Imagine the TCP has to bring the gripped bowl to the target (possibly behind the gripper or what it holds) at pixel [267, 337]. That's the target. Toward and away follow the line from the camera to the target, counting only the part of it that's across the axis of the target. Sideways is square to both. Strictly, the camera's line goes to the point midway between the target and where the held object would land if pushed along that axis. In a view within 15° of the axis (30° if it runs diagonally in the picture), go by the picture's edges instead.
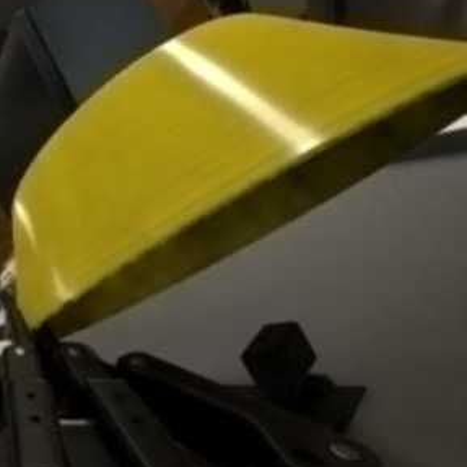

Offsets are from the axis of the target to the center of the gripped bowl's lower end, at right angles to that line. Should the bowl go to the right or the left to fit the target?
It should go to the right.

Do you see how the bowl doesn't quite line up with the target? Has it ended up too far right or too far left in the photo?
It's ended up too far left.

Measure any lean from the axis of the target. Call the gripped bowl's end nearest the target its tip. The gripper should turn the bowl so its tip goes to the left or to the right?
So the tip goes to the left.

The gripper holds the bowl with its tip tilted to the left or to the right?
The tip is tilted to the right.

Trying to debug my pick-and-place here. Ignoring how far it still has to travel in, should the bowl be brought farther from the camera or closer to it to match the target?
Farther

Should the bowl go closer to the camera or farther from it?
Farther

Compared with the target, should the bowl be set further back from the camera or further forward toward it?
Further back

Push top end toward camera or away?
toward

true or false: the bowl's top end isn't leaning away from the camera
false

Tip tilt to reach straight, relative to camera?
21° away from the camera.
